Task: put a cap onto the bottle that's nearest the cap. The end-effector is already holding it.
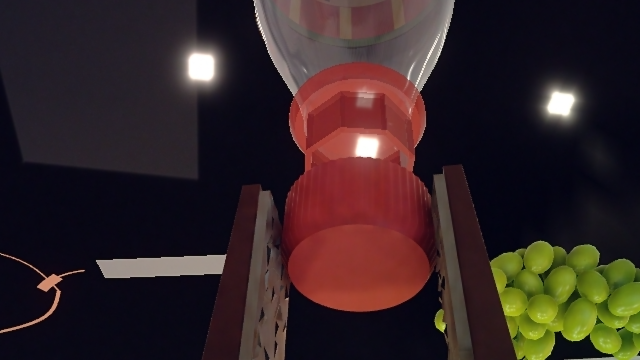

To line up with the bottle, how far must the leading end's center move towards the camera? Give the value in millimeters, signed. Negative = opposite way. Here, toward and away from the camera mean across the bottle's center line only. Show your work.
Leading end at (358, 209), bottle at (358, 169)
Gap along the axis ≈ 9.8 mm
Pushed straight on, it lands at (357, 176)
Its miss has a component of 7.1 px away from the camera
Scale that way ≈ 3.32 px/mm
Offset = 7.1 / 3.32 = 2.1 mm
So: 2.1
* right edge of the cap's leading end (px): (432, 209)
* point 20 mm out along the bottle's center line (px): (360, 240)
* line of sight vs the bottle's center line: 43°
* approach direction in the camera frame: [0.02, -0.70, 0.72]
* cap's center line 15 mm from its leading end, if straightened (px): (359, 266)
